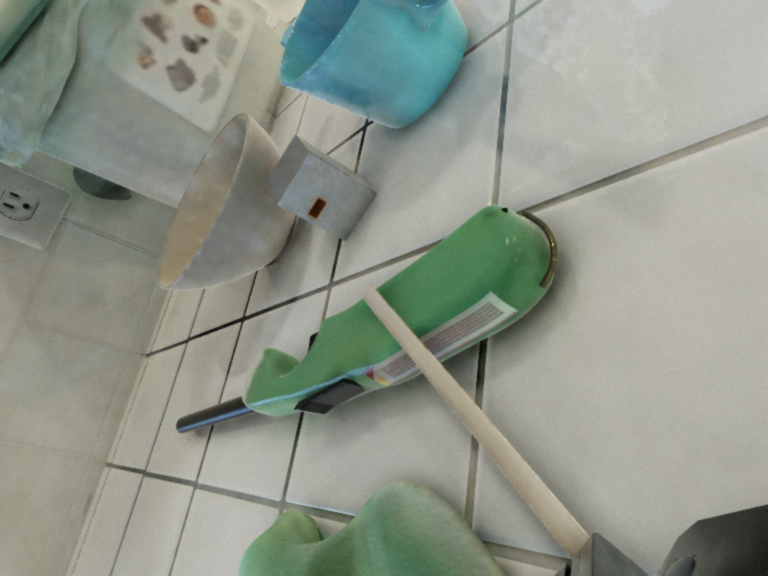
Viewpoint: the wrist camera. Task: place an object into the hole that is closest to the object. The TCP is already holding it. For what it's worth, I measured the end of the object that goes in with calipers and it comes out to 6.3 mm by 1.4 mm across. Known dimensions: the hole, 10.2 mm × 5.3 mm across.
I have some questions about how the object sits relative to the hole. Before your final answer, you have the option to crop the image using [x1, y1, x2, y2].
[250, 170, 460, 380]
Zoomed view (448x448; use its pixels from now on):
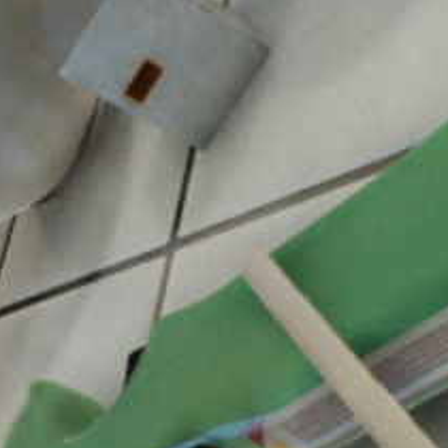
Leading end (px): (249, 258)
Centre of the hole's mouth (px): (143, 81)
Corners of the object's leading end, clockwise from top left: (255, 242), (261, 245), (242, 273), (237, 270)
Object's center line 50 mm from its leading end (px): (387, 424)
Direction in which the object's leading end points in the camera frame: [-0.43, -0.48, 0.76]
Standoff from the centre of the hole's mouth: 87.0 mm
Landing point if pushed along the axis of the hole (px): (137, 86)
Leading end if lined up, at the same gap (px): (258, 251)

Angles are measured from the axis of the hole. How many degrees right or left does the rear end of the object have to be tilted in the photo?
5° left.

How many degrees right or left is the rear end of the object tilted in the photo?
5° right.

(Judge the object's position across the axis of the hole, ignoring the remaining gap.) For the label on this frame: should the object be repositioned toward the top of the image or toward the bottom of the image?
Top

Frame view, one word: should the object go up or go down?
up

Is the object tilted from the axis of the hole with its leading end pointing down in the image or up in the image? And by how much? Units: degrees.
Up, 1°

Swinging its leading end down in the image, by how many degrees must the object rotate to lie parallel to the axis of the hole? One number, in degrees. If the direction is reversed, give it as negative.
1
